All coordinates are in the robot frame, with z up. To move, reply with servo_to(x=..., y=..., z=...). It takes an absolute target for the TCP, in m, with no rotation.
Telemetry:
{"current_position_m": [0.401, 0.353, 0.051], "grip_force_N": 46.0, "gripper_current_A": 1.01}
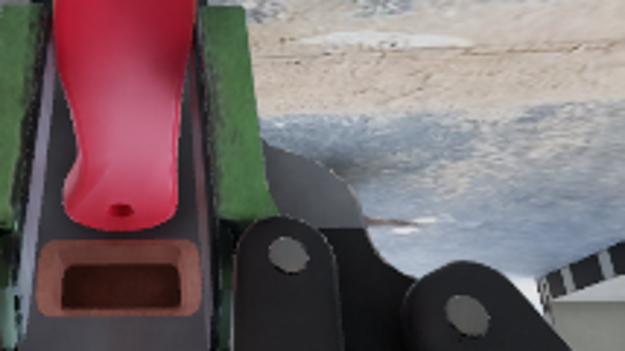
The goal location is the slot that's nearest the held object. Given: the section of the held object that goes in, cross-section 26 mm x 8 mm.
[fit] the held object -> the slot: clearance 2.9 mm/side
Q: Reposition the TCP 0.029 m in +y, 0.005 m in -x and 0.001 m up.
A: servo_to(x=0.396, y=0.382, z=0.052)
